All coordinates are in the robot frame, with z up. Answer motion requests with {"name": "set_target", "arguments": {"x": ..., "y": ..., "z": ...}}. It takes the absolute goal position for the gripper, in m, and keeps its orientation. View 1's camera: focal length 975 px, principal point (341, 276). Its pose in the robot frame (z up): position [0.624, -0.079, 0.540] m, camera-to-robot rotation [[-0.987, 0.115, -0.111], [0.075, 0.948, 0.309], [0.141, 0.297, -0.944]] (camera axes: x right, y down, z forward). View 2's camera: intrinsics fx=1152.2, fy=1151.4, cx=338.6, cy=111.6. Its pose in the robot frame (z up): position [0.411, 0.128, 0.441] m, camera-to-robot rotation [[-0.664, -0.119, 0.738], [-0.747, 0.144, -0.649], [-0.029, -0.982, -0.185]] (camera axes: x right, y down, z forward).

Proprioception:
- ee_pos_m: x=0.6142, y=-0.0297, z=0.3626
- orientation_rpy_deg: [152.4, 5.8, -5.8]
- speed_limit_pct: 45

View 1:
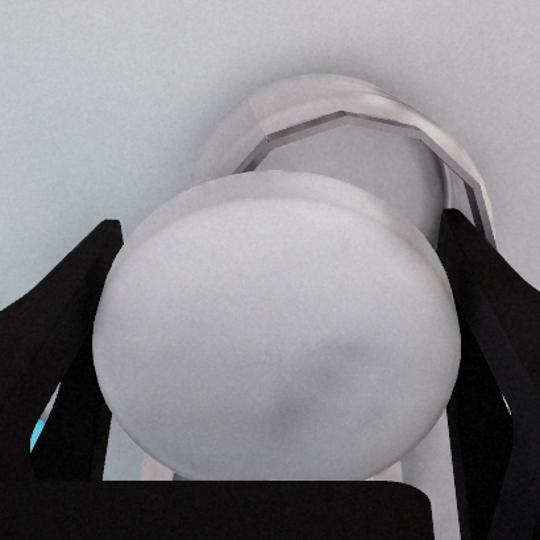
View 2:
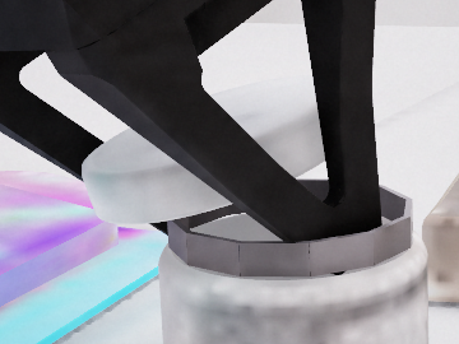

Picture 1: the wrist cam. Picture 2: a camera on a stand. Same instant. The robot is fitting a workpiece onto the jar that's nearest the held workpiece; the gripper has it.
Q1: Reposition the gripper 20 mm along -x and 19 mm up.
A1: {"name": "set_target", "arguments": {"x": 0.5942, "y": -0.0297, "z": 0.3816}}
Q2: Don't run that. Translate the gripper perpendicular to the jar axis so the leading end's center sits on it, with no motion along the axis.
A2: {"name": "set_target", "arguments": {"x": 0.5996, "y": -0.0366, "z": 0.3626}}
